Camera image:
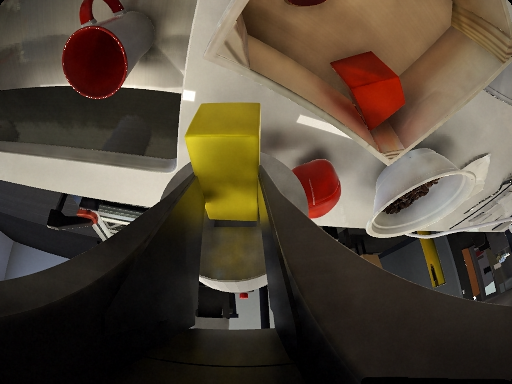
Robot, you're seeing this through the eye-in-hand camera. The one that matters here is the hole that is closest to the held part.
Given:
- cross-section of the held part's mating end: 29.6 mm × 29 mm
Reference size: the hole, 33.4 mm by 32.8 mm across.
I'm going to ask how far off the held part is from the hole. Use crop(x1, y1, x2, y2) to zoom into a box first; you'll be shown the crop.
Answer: crop(160, 100, 360, 300)
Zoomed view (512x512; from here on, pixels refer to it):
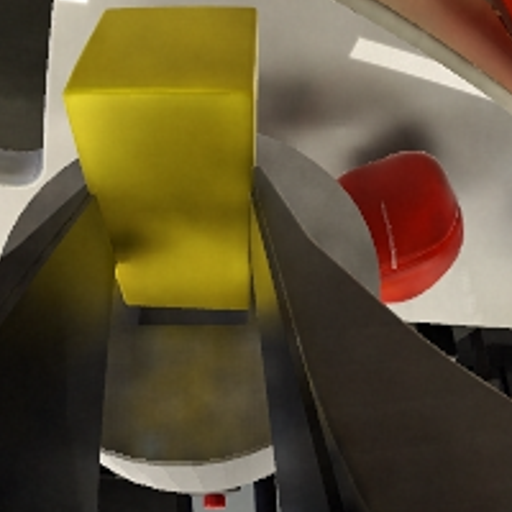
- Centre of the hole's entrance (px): (181, 265)
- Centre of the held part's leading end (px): (193, 258)
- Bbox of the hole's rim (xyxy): [108, 210, 251, 325]
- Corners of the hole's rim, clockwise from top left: (121, 212), (247, 210), (251, 324), (108, 325)
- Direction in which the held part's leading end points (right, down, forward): [0.01, 0.62, 0.78]
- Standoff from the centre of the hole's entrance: 2.6 mm
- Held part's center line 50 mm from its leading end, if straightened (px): (172, 105)
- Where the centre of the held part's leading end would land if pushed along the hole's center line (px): (193, 263)
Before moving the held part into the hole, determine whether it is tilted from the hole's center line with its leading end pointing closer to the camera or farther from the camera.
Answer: Closer
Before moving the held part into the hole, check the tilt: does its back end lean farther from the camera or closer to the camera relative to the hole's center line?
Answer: Farther
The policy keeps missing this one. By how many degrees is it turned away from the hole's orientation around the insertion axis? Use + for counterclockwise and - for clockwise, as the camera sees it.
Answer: -4°
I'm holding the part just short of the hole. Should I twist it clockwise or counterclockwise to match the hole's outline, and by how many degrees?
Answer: Counterclockwise, 4 degrees.
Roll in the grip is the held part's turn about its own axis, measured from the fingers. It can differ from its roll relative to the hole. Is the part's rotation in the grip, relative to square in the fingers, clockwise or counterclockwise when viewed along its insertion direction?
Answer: Clockwise
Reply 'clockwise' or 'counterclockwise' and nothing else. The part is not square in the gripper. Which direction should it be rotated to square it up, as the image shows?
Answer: counterclockwise
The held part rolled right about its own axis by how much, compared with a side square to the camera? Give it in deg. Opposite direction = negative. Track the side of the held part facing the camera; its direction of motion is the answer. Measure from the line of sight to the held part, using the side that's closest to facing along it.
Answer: -13
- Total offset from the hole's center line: 3.2 mm
